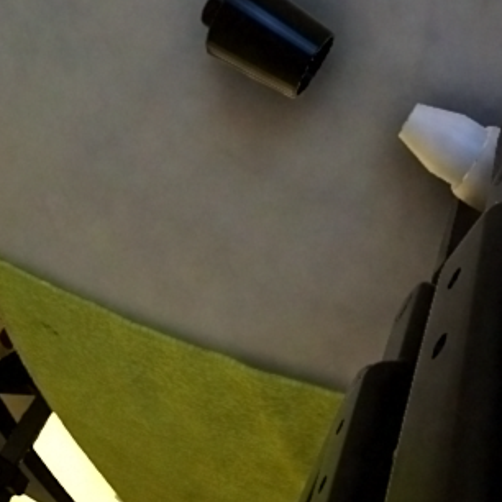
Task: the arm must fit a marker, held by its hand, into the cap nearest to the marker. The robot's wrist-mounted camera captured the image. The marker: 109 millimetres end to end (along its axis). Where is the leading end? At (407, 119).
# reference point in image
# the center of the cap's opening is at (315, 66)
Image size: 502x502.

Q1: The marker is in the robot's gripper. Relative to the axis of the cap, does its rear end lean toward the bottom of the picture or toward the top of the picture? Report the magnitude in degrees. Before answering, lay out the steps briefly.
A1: Leading end at (407, 119)
10 mm back along its center line: (446, 143)
If it were straight, that would be at (446, 143)
The difference has a component of 0.1 px toward the top of the picture
At about 4.57 px/mm, that's 0.1 / 4.57 = 0.0 mm
Its rear end leans asin(0.0 / 10) = 0° that way
So: 0 deg
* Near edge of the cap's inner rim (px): (310, 63)
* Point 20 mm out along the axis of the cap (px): (392, 113)
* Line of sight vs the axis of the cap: 81 deg
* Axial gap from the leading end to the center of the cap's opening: 23.4 mm
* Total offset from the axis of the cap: 0.7 mm
